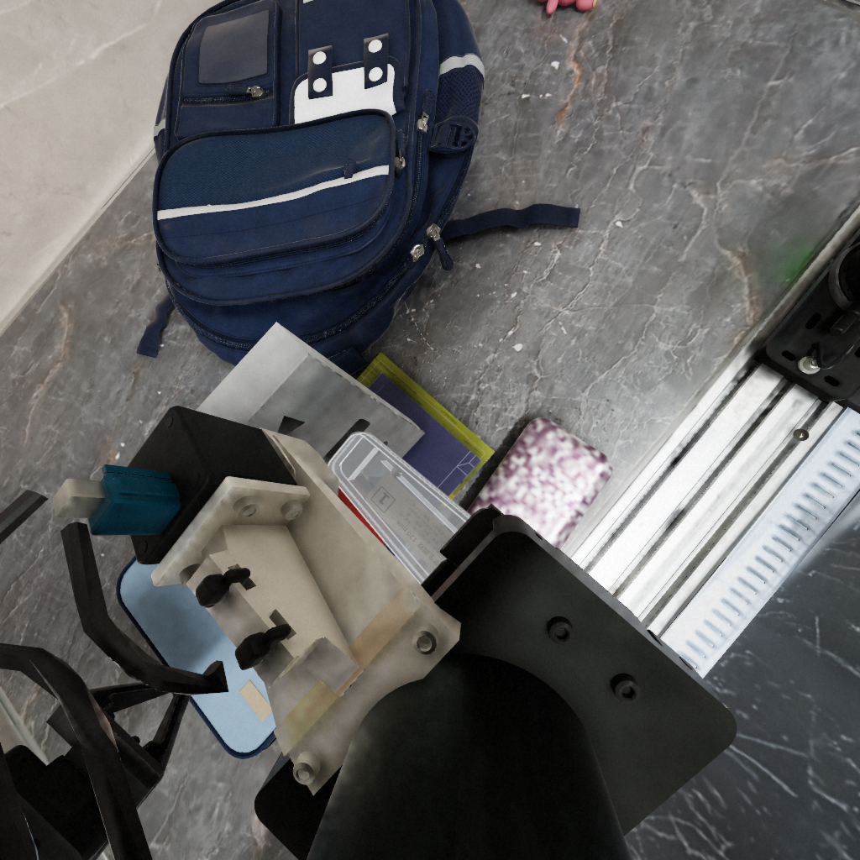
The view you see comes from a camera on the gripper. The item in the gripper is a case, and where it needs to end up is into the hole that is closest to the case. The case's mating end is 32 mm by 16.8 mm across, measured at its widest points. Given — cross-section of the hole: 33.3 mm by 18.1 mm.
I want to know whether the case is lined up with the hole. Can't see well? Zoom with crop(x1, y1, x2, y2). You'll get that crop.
crop(260, 390, 470, 600)
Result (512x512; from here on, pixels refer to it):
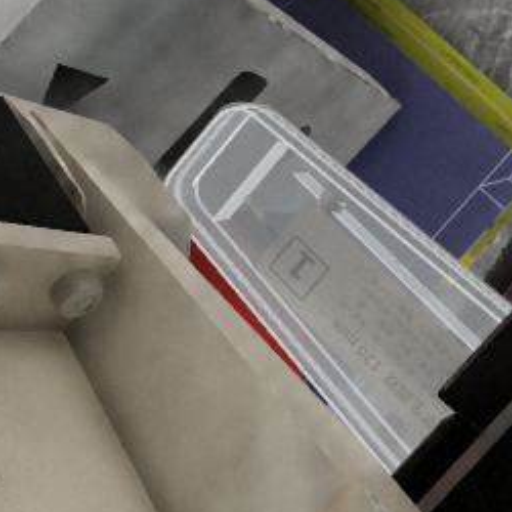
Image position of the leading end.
x=205, y=141
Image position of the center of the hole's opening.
x=208, y=128
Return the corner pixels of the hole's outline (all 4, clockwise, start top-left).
x=243, y=68, x=271, y=81, x=177, y=182, x=140, y=179
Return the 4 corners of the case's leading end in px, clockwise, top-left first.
x=224, y=97, x=254, y=100, x=187, y=182, x=152, y=185
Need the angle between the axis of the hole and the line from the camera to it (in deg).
69
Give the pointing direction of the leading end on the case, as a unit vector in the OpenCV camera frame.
[-0.72, -0.66, 0.22]
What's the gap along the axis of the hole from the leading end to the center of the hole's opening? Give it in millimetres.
1.2 mm
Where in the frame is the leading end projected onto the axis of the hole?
x=212, y=131
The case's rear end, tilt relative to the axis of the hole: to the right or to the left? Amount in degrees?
1 deg right
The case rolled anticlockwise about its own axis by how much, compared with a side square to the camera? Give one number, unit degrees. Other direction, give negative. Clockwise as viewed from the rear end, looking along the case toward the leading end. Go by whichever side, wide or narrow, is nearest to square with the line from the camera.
19
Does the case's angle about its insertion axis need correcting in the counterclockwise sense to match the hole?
No.
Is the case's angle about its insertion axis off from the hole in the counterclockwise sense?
Yes.
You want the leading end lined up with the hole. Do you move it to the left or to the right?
Right
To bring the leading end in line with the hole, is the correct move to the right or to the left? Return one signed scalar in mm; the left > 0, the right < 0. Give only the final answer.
-2.7
